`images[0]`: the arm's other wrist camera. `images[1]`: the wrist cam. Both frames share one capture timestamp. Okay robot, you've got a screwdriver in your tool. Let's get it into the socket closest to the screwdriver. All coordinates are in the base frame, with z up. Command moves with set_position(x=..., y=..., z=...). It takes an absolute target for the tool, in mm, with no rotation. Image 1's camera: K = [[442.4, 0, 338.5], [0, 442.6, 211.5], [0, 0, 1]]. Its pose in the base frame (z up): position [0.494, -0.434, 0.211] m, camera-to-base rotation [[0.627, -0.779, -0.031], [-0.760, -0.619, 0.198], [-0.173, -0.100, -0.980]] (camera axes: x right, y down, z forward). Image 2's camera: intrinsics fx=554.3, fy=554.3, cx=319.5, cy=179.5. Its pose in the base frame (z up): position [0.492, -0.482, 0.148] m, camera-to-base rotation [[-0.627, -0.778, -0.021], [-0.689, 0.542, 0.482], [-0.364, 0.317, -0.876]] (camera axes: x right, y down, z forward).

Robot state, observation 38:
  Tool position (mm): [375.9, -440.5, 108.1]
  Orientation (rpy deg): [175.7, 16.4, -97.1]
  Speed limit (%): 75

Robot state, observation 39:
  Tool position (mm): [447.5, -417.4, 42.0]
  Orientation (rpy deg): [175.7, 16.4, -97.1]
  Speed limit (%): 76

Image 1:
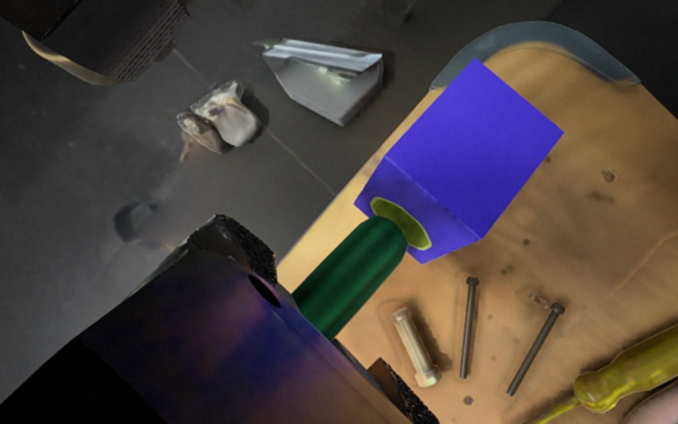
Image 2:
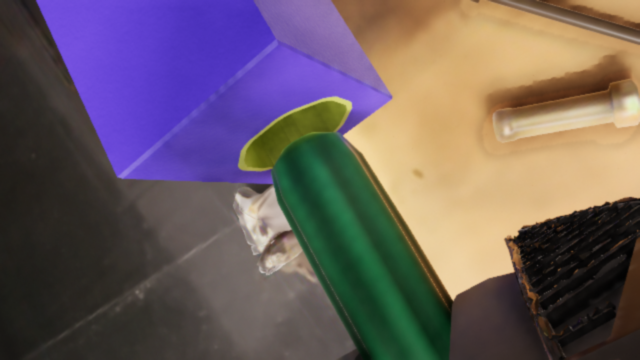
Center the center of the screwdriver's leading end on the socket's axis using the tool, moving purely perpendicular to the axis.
set_position(x=448.0, y=-418.3, z=43.5)
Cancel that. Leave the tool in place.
set_position(x=447.5, y=-417.4, z=42.0)
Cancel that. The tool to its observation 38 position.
set_position(x=375.9, y=-440.5, z=108.1)
